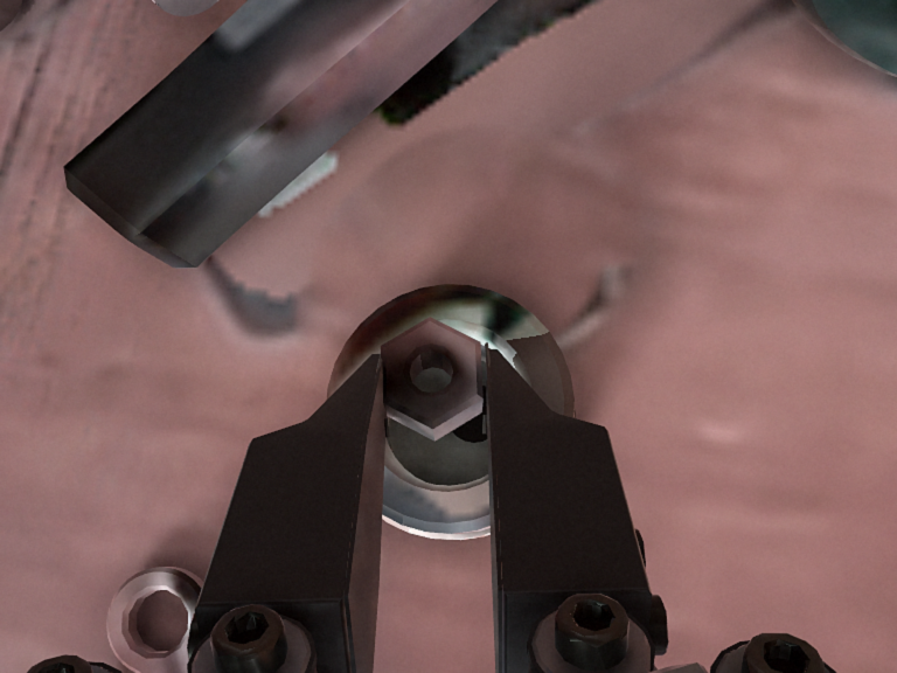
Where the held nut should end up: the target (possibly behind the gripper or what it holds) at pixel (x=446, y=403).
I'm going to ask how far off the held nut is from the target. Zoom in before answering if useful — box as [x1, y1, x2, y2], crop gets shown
[260, 230, 590, 560]
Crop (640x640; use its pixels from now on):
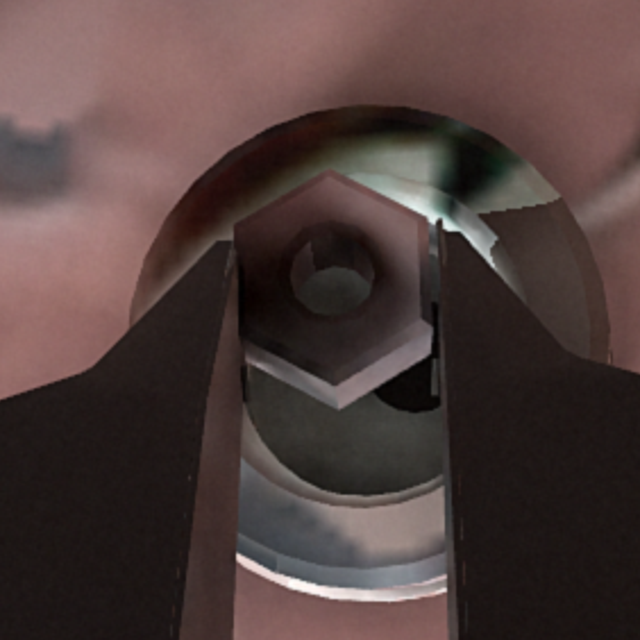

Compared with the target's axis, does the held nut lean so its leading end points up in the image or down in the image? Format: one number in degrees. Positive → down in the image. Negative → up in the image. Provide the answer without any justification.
5

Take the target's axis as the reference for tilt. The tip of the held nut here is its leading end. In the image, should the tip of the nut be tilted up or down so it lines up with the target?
up

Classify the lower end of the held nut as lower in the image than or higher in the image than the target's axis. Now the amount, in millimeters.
2 mm higher

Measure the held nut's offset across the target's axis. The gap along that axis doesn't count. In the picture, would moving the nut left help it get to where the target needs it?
No

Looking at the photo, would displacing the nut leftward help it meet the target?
No

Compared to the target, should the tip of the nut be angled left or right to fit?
Right.

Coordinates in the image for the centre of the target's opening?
[362, 337]

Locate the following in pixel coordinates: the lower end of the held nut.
[336, 307]

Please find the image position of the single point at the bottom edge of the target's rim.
[362, 504]

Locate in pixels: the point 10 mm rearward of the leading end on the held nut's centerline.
[331, 272]

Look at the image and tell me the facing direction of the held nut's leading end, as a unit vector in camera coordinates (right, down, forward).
[0.02, 0.30, 0.95]

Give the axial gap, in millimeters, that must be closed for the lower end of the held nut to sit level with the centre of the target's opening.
Hard to tell when looking along the axis: probably 0 to 11 mm. A side view would help.

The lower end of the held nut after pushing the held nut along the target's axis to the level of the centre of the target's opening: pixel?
[343, 314]

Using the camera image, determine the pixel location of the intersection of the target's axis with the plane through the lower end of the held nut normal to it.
[355, 330]
